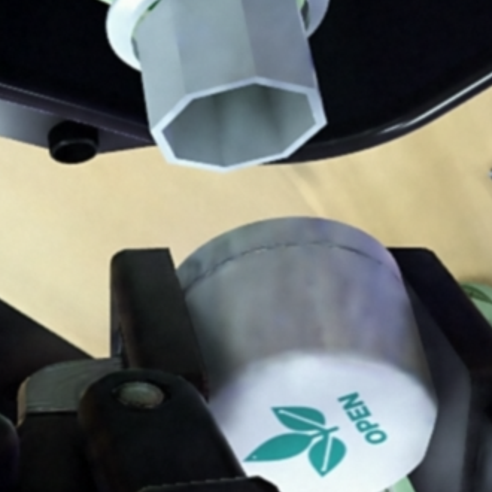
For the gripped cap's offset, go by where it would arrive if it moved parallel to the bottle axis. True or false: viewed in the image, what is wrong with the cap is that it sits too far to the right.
True
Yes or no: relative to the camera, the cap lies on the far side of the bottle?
No
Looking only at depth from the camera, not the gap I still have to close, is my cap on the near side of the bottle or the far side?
It's on the near side.
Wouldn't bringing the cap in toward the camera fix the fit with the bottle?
No
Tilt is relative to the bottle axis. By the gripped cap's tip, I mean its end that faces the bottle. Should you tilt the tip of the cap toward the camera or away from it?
toward
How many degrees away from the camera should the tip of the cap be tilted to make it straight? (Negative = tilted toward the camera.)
-19°
